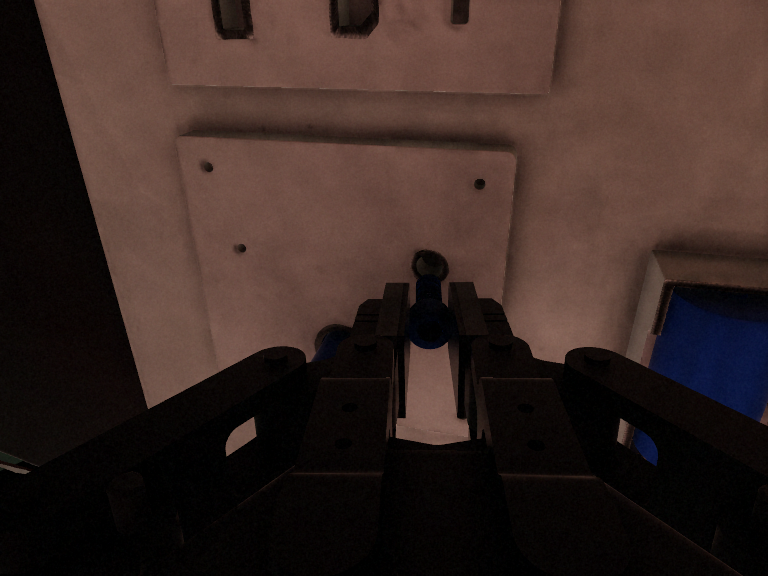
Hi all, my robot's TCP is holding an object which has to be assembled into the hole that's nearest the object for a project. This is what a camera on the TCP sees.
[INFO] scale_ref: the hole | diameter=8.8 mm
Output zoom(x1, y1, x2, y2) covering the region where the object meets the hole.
zoom(360, 240, 480, 360)
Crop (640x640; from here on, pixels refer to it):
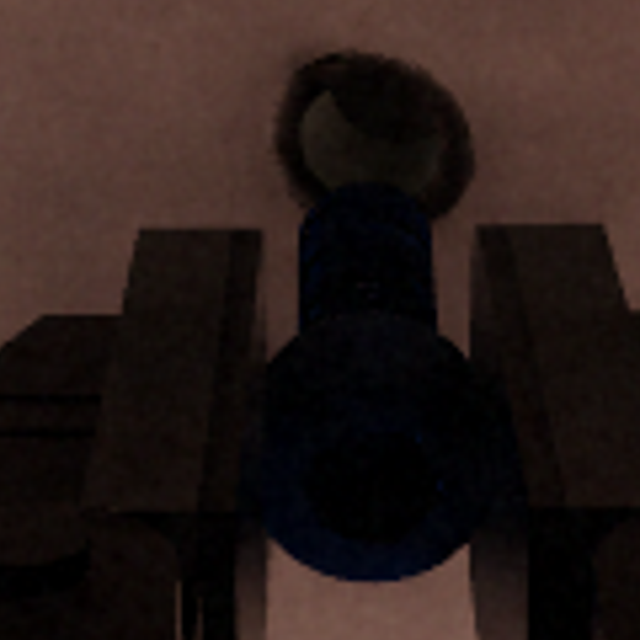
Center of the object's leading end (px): (364, 236)
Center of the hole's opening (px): (369, 145)
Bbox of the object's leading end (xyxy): [298, 177, 431, 294]
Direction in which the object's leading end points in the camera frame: [0.06, -0.48, 0.88]
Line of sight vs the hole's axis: 27.4°
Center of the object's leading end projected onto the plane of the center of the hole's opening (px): (376, 206)

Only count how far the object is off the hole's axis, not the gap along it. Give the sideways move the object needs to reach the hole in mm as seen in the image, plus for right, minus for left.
-1.7 mm

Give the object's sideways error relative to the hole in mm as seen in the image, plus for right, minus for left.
+1.7 mm

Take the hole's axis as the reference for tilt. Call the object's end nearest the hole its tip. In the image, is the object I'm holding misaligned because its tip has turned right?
No

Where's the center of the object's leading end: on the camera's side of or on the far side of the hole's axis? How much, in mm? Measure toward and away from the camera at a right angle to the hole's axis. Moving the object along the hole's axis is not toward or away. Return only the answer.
3.8 mm to the far side

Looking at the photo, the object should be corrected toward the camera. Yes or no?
Yes
